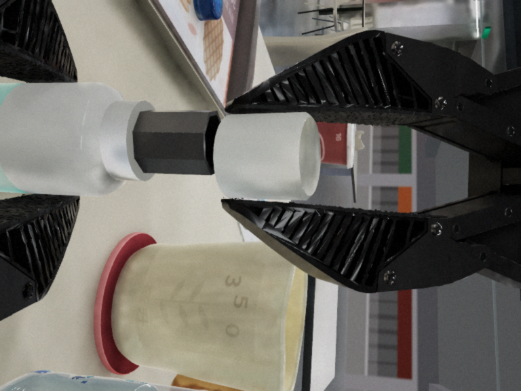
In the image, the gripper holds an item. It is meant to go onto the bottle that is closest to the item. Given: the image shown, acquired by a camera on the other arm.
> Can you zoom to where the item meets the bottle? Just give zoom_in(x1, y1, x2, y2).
zoom_in(150, 60, 350, 260)
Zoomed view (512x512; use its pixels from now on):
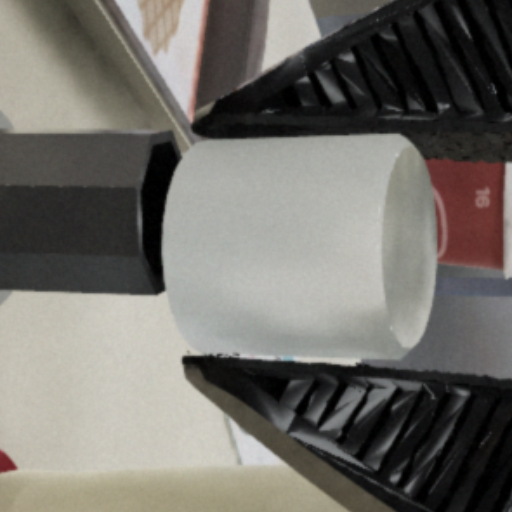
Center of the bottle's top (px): [164, 212]
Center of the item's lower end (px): [210, 247]
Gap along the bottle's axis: 6.2 mm
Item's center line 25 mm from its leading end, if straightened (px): [406, 253]
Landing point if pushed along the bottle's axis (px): [163, 246]

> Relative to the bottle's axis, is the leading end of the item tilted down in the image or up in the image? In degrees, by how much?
Down, 1°

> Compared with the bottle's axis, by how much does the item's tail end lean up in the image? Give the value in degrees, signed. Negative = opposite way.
1

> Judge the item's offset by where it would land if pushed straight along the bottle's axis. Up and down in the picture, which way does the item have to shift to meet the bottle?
Up

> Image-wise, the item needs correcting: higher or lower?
Higher

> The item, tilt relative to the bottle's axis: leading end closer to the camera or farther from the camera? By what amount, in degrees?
Farther, 8°

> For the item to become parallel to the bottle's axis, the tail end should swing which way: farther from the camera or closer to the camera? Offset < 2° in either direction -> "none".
Farther
